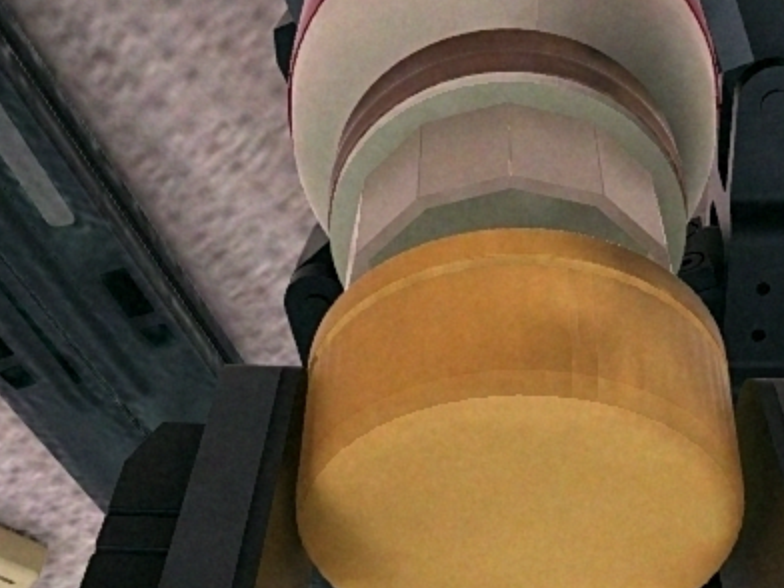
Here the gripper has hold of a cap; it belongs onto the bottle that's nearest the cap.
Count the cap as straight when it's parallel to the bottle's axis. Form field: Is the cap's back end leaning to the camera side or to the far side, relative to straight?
The back end leans 7° to the far side.

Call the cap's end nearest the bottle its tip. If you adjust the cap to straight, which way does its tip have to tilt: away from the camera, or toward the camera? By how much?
Away from the camera, 7 degrees

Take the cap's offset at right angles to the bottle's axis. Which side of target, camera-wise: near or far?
Far.

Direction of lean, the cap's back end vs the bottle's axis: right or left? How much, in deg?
1 degree left

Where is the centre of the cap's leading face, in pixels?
[517, 384]

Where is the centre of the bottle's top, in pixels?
[511, 321]

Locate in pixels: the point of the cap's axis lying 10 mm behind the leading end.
[518, 466]

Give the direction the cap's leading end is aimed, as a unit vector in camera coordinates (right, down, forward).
[-0.01, -0.76, 0.65]

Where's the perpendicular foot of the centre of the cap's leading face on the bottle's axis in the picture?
[513, 372]

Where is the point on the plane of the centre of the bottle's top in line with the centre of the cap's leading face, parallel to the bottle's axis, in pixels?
[515, 334]

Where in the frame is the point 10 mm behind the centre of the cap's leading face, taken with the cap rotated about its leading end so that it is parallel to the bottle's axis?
[520, 458]
